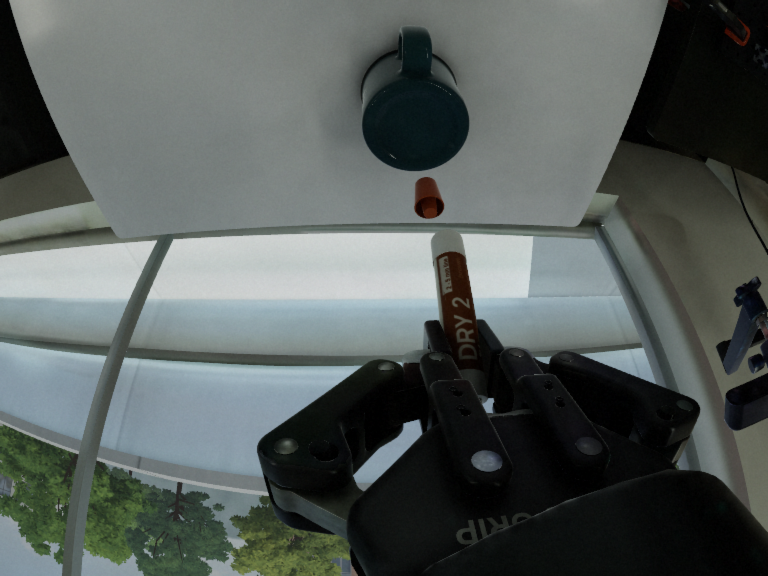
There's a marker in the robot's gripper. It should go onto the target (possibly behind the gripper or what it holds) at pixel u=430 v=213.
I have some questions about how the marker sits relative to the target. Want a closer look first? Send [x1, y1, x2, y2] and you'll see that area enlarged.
[380, 140, 520, 280]
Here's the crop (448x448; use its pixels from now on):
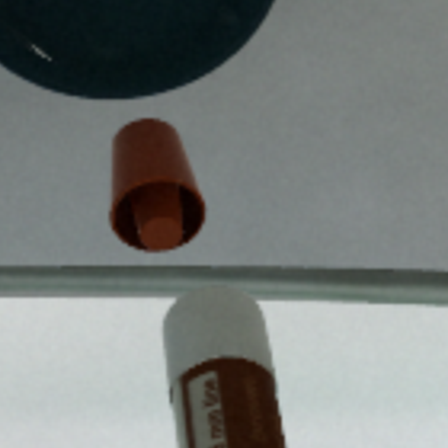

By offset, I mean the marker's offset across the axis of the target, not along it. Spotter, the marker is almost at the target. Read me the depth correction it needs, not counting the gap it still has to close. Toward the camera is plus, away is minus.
-3.9 mm

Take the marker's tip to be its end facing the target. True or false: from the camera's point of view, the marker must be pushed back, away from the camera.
True

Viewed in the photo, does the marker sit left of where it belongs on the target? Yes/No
No

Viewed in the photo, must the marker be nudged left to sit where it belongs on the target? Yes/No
Yes
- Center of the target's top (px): (161, 234)
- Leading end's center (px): (212, 320)
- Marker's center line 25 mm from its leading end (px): (230, 433)
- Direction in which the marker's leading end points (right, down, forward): [0.00, -0.79, 0.61]
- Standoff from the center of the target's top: 28.5 mm
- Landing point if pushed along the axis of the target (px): (191, 213)
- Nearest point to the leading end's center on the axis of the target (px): (178, 342)
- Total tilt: 1.0°
